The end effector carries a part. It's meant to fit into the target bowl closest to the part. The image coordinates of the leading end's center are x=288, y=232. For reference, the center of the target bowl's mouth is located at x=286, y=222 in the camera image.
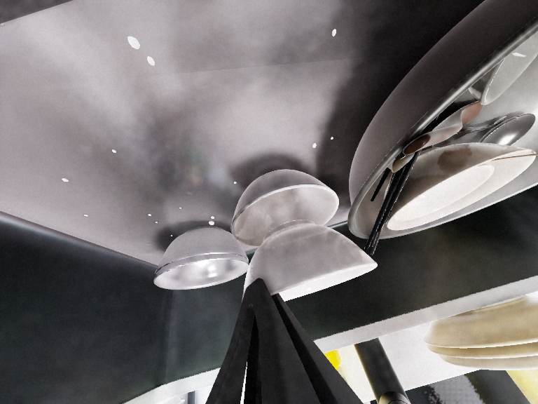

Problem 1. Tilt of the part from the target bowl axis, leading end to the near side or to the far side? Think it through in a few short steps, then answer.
If it were straight, the part would be seen about 67° from end-on
It's seen about 69° from end-on
Its tail end leans 69 - 67 = 2° to the far side, so its leading end points to the near side
=> Near side
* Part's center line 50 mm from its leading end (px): x=307, y=285
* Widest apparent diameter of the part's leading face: 54 px
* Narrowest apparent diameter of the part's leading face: 20 px
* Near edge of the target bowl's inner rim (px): x=276, y=192
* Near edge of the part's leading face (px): x=285, y=222
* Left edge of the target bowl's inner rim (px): x=237, y=238
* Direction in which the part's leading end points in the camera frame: [-0.26, -0.80, 0.54]
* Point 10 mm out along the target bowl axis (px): x=289, y=231
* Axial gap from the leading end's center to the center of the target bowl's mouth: 11.8 mm
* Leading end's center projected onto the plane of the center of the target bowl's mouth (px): x=285, y=222
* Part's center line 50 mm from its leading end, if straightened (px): x=306, y=285
